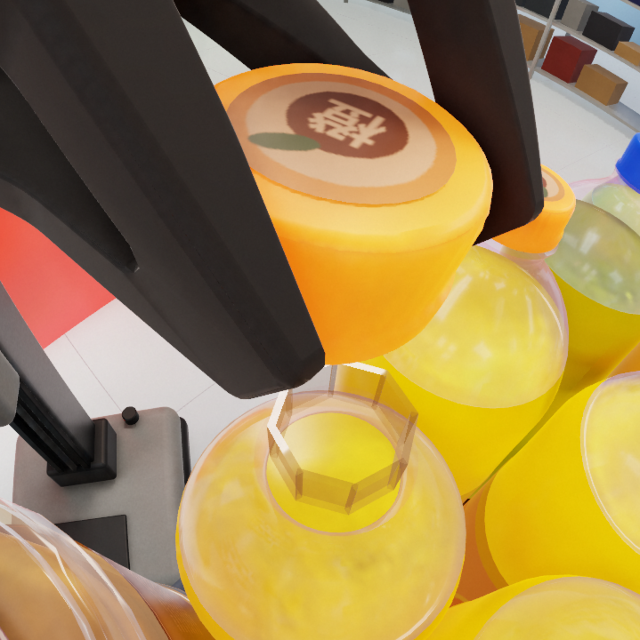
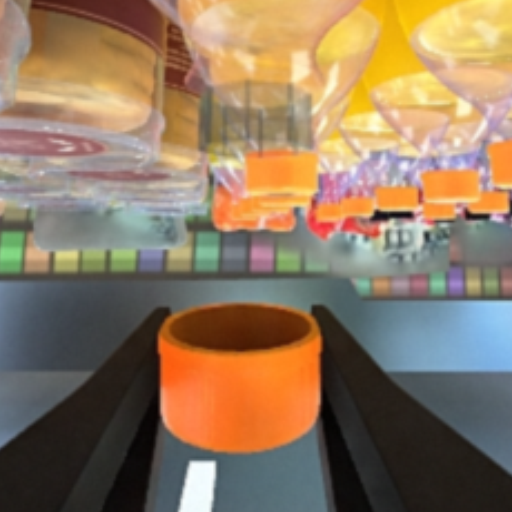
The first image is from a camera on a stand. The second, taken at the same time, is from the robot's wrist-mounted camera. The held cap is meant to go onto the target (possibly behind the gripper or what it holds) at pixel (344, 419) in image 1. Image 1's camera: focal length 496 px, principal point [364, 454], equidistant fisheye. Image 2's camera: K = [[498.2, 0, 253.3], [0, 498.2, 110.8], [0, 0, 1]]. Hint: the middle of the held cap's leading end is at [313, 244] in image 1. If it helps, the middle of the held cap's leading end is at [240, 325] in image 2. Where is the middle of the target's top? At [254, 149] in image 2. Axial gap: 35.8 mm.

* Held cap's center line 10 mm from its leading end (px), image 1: [330, 178]
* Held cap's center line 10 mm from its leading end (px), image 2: [240, 378]

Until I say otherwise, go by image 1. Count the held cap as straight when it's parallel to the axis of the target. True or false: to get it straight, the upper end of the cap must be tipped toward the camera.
False
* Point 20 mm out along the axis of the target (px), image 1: [358, 350]
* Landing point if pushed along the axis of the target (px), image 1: [304, 401]
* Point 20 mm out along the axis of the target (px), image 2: [253, 240]
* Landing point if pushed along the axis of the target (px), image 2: [242, 143]

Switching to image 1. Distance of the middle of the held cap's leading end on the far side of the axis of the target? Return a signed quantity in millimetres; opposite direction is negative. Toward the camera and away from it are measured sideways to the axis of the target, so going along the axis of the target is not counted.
2.6

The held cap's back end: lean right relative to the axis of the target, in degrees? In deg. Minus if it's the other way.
7

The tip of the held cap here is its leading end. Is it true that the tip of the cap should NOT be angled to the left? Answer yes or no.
yes
